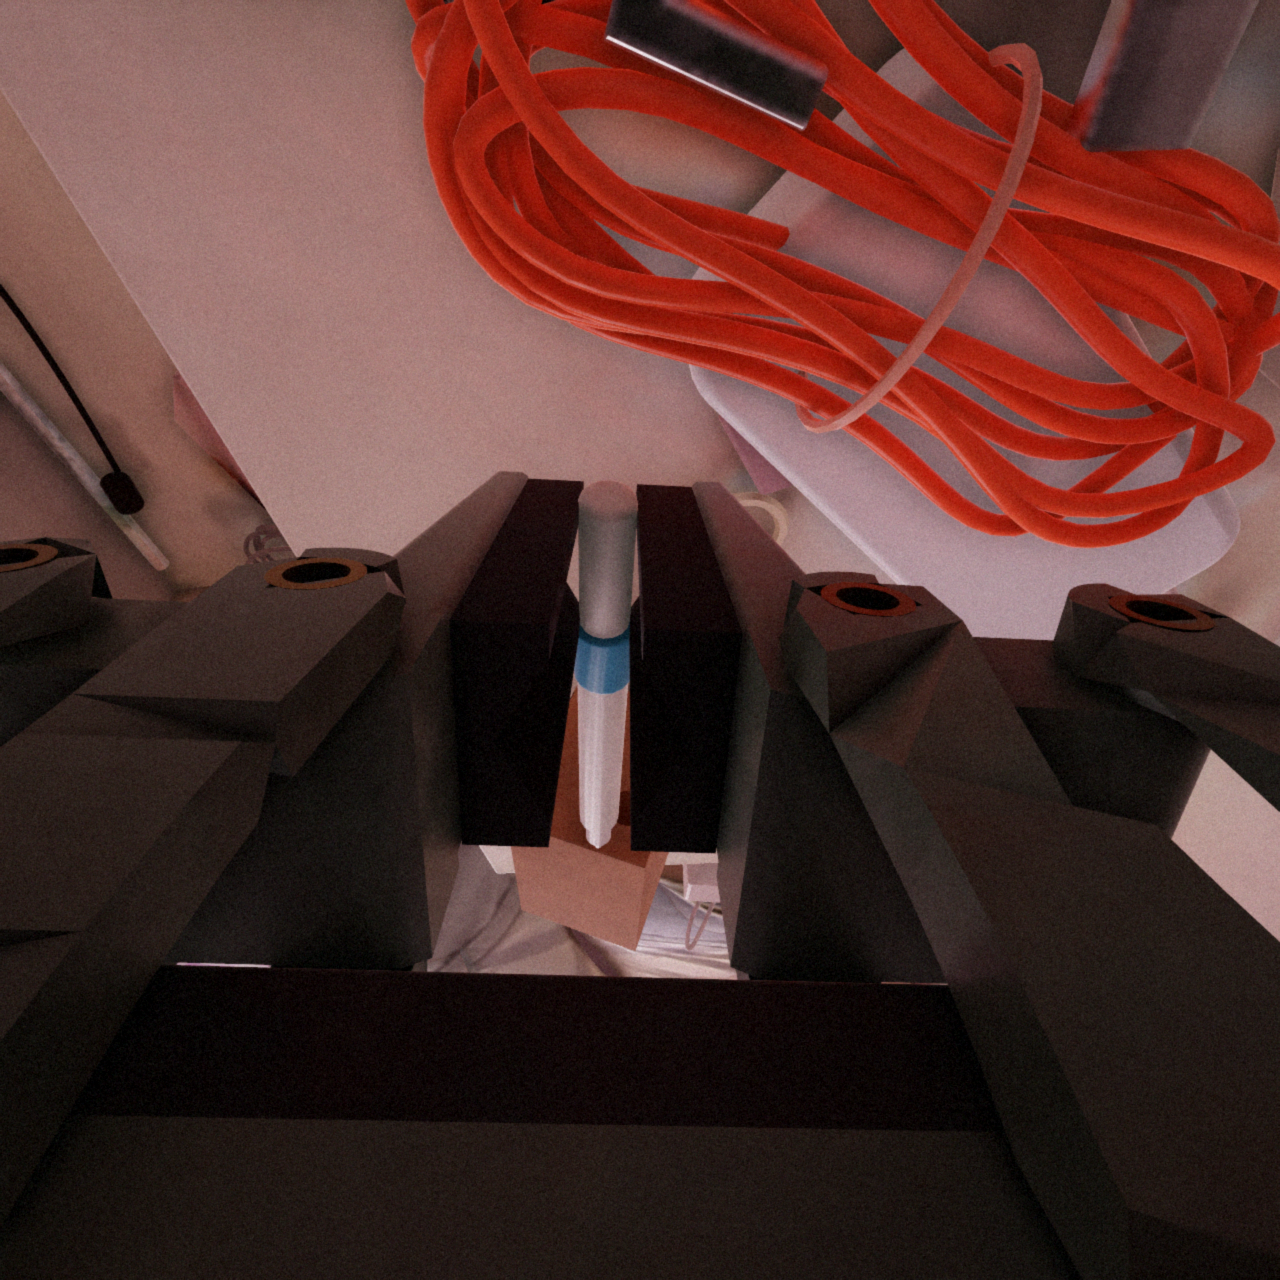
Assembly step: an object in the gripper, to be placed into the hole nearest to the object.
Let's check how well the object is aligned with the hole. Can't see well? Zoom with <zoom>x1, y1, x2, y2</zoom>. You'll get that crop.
<zoom>510, 730, 730, 950</zoom>
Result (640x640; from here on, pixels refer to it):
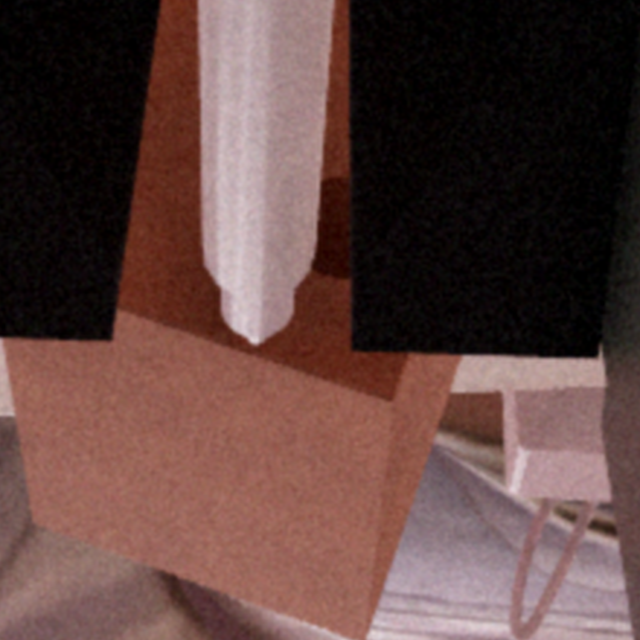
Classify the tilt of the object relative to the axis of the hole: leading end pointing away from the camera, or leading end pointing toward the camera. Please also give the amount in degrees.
Away, 3°
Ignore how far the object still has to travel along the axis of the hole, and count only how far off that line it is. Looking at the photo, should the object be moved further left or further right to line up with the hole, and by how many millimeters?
Further right, 7 mm
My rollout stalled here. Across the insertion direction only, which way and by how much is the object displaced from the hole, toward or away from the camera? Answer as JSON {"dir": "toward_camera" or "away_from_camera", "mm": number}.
{"dir": "toward_camera", "mm": 14}
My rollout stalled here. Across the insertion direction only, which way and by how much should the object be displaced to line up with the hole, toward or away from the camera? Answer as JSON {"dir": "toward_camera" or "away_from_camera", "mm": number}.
{"dir": "away_from_camera", "mm": 14}
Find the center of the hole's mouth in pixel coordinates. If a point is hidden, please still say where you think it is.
(345, 227)
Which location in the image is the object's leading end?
(256, 337)
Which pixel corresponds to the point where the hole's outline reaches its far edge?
(346, 176)
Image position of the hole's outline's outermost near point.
(343, 279)
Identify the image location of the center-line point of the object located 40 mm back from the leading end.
(263, 79)
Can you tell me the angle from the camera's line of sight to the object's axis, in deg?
24°
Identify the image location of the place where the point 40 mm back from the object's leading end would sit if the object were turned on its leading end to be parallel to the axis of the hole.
(260, 47)
